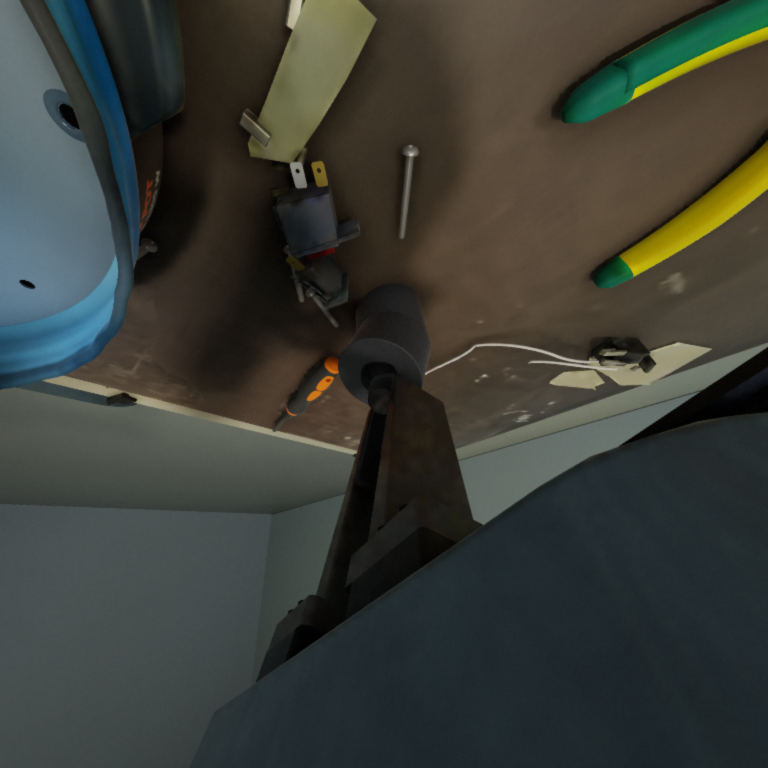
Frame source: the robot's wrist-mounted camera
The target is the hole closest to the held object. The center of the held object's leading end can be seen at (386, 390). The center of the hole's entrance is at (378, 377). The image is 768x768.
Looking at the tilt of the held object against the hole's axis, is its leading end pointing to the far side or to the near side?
far side

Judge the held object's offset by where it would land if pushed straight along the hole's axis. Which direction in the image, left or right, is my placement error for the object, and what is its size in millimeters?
Right, 7 mm

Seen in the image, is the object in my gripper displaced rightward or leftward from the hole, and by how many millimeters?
Rightward, 7 mm

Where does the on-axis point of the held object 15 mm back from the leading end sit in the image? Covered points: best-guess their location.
(382, 402)

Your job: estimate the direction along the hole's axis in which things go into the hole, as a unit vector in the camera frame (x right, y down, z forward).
[0.26, -0.62, 0.74]

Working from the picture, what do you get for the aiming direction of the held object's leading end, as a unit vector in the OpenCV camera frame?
[0.16, -0.40, 0.90]

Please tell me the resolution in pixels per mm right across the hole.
1.7

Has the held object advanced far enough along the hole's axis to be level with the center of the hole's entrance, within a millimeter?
no

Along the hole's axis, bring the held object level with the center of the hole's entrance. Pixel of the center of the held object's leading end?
(390, 381)
